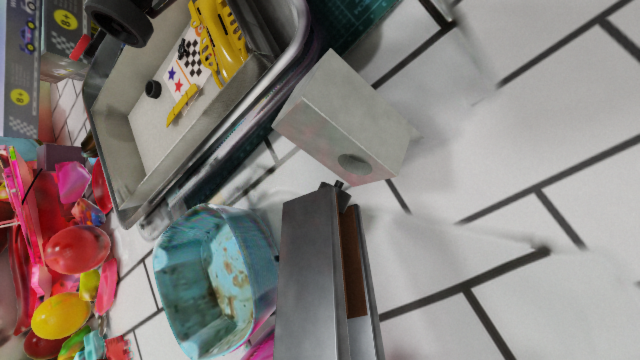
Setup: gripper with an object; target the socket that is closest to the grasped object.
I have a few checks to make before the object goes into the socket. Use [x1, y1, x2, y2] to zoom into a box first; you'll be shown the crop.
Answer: [300, 110, 400, 210]
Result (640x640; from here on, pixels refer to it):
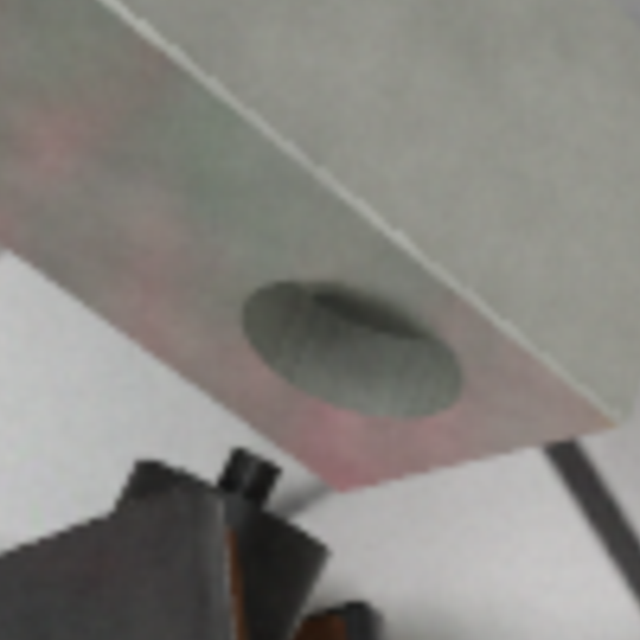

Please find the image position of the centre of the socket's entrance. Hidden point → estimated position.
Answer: [350, 352]

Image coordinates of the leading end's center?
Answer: [257, 459]

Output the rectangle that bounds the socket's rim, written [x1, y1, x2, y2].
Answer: [241, 279, 463, 419]

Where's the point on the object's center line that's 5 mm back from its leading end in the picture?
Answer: [227, 519]

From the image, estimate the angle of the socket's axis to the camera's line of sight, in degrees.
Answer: 60

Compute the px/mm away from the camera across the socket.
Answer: 6.7

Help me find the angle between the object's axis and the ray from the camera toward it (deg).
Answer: 82

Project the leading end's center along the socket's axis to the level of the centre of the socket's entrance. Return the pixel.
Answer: [304, 349]

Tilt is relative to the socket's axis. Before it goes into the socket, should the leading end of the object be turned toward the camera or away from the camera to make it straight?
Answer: away

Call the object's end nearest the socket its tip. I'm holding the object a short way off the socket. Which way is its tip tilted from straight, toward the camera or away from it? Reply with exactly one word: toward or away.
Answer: toward
